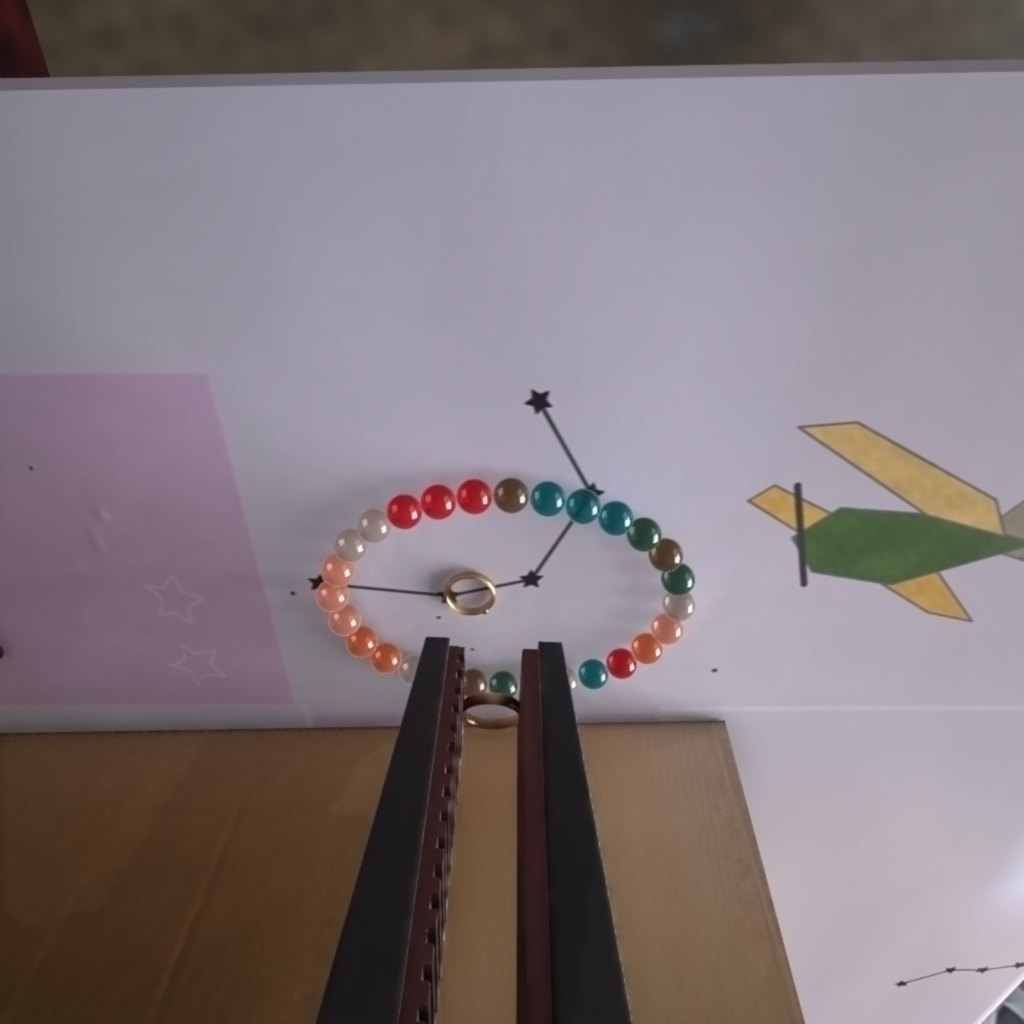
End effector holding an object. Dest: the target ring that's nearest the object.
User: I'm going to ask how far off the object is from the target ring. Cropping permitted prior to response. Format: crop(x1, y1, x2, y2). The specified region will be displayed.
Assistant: crop(330, 480, 600, 750)
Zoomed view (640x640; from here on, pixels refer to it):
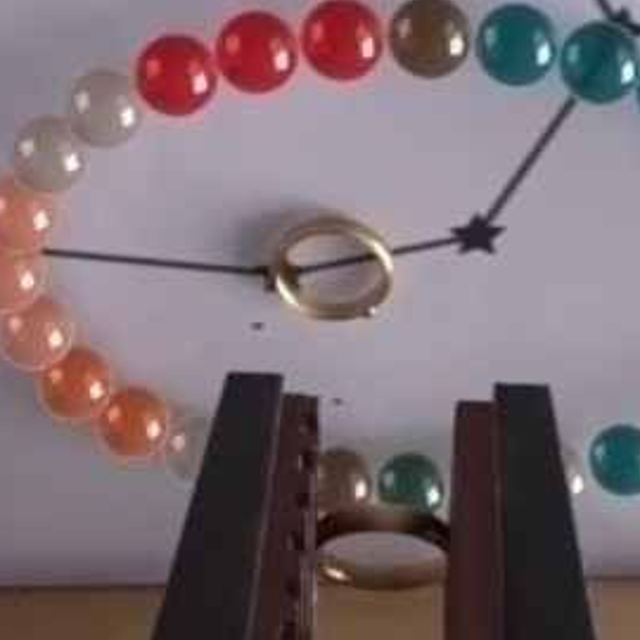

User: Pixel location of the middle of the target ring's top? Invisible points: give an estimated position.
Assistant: (334, 279)

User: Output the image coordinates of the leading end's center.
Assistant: (378, 535)

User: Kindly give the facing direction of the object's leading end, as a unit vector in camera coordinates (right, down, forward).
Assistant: [0.02, -0.75, 0.66]

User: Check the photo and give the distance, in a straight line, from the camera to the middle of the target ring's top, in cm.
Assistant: 16.1 cm

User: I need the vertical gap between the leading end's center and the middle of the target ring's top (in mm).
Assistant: 33 mm

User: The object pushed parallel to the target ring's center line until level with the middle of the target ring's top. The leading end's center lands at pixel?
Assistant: (387, 282)

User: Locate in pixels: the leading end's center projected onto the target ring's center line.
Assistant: (314, 533)

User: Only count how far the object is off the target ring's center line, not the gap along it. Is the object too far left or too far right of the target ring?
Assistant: right

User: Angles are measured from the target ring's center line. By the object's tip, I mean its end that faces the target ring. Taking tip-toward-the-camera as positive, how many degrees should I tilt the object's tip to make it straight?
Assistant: -15.7 degrees

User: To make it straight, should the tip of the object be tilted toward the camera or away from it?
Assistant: The tip should be tilted 15.7° away from the camera.
